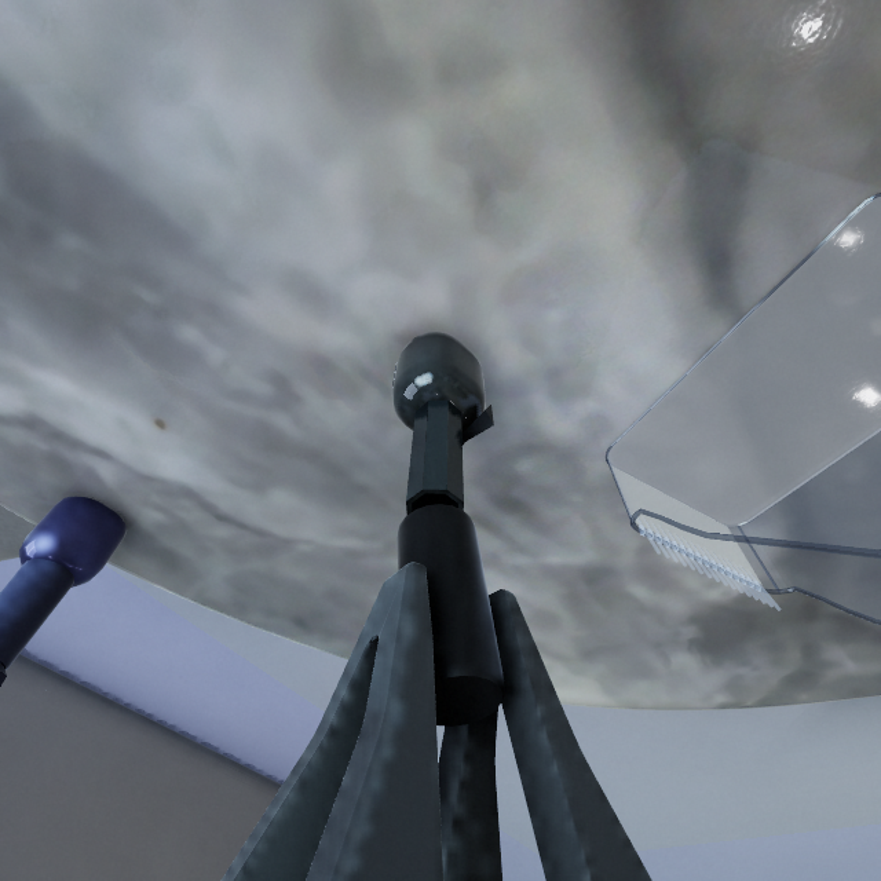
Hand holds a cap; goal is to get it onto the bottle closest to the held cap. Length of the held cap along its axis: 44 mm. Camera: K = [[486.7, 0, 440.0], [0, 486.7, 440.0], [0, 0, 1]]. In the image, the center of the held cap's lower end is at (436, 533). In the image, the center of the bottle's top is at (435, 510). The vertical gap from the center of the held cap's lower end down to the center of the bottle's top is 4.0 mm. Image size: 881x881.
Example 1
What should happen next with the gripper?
Swing the cap's back end 6° left and 4° away from the camera, pivoting on its leading end. Move the cap 0.5 mm left and 4.5 mm toward the camera. Then slide it straight on.
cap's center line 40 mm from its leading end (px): (454, 681)
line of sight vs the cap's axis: 45°
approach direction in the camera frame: [0.02, -0.61, 0.79]
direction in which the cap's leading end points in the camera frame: [-0.10, -0.55, 0.83]
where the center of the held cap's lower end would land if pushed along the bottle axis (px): (436, 522)
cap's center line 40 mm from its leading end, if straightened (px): (431, 690)
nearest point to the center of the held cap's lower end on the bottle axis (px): (434, 521)
